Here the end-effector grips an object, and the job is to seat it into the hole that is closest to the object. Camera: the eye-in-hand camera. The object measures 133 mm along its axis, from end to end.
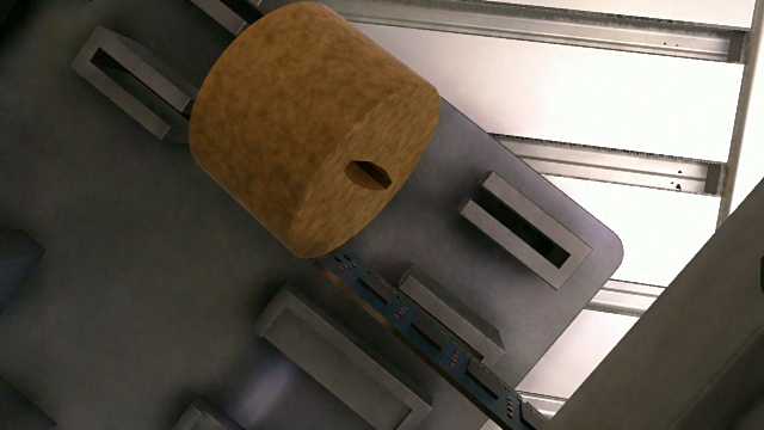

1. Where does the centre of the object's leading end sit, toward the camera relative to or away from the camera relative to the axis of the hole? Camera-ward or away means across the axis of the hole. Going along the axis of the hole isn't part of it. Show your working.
Leading end at (334, 257), hole at (370, 176)
Gap along the axis ≈ 8.9 mm
Pushed straight in, it lands at (307, 233)
Its miss has a component of 10.2 px toward the camera
Scale that way ≈ 1.43 px/mm
Offset = 10.2 / 1.43 = 7.1 mm
=> Toward
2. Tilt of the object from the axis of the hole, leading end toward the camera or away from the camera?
Toward
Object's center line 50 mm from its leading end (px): (507, 406)
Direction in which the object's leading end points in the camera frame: [-0.76, -0.63, 0.17]
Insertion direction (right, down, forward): [-0.73, -0.62, 0.28]
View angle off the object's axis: 80°
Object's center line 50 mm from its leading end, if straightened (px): (506, 414)
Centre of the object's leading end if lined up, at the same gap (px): (397, 199)
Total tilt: 7°
